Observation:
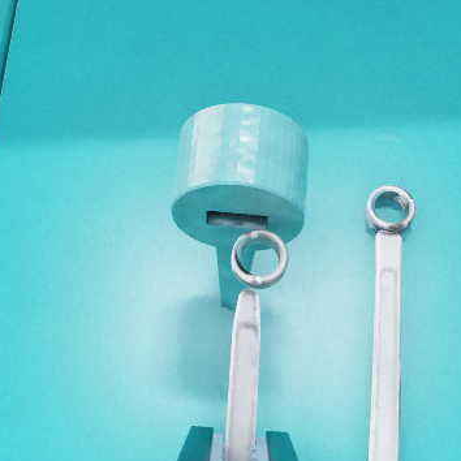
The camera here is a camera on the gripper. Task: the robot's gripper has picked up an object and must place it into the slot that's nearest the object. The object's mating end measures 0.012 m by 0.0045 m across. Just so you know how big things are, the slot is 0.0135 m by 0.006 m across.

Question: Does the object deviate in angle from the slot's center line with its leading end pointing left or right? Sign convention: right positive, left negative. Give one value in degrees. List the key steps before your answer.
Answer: Leading end at [261, 232]
30 mm back along its center line: [252, 369]
If it were straight, that would be at [250, 364]
The difference has a component of 2.8 px right
At about 4.9 px/mm, that's 2.8 / 4.9 = 0.6 mm
Its tail end leans asin(0.6 / 30) = 1° that way, so its leading end points left
=> -1
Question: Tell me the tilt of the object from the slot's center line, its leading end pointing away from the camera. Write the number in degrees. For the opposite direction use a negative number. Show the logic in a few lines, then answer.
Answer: Leading end at [261, 232]
30 mm back along its center line: [252, 369]
If it were straight, that would be at [250, 364]
The difference has a component of 6.3 px farther from the camera
At about 1.58 px/mm, that's 6.3 / 1.58 = 4.0 mm
Its tail end leans asin(4.0 / 30) = 8° that way, so its leading end points closer to the camera
=> -8
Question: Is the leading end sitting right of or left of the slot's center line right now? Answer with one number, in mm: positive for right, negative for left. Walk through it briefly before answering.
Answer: Leading end at [261, 232], slot at [237, 220]
Gap along the axis ≈ 2.4 mm
Pushed straight in, it lands at [262, 222]
Its miss has a component of 24.7 px right
Scale that way ≈ 4.65 px/mm
Offset = 24.7 / 4.65 = 5.3 mm
=> 5.3
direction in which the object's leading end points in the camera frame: [0.06, -0.98, 0.19]
